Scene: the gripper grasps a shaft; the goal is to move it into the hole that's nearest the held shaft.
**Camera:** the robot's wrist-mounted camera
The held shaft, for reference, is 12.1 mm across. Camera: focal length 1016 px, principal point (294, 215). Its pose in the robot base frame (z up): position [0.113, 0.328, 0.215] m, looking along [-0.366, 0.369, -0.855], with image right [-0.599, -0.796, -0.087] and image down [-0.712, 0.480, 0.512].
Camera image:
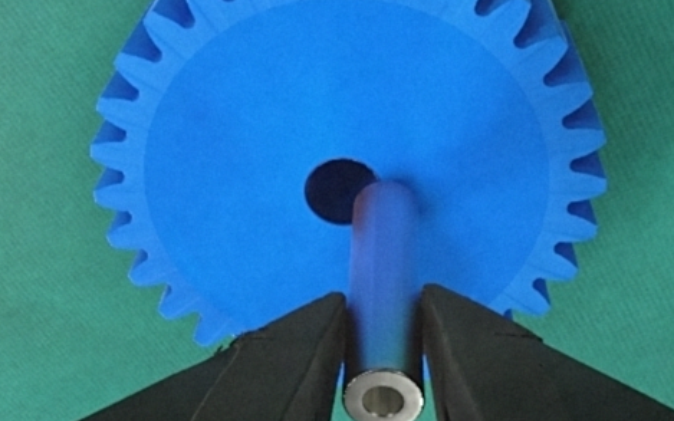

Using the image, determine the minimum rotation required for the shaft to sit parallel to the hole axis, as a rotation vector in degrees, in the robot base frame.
[1, 1, 0]
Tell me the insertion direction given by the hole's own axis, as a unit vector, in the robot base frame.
[0.00, 0.00, -1.00]
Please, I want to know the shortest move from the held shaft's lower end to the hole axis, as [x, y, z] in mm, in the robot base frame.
[6.4, 5.4, 0.0]
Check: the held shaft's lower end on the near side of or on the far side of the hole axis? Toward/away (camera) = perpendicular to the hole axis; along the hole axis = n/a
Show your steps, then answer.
Leading end at (385, 207), hole at (343, 192)
Gap along the axis ≈ 1.7 mm
Pushed straight in, it lands at (385, 203)
Its miss has a component of 8.2 px to the far side
Scale that way ≈ 4.57 px/mm
Offset = 8.2 / 4.57 = 1.8 mm
So: far side
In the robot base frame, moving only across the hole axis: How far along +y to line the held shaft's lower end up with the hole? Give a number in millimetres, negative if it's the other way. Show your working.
Move right ≈ -8.2 mm, along [-0.61, -0.79, 0.00]
Move to the far side ≈ -1.8 mm, along [-0.79, 0.61, 0.00]
y: -8.2 × -0.79 + -1.8 × 0.61 = 5.4 mm
So: 5.4
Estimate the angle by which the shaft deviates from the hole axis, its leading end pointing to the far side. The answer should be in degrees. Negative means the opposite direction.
-1
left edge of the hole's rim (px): (306, 190)
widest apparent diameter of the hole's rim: 73 px
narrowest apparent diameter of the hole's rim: 64 px
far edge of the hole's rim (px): (341, 223)
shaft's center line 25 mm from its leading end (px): (384, 285)
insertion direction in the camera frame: [0.09, -0.51, 0.85]
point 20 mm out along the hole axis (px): (337, 249)
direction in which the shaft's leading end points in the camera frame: [0.08, -0.53, 0.84]
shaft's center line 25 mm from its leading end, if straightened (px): (384, 283)
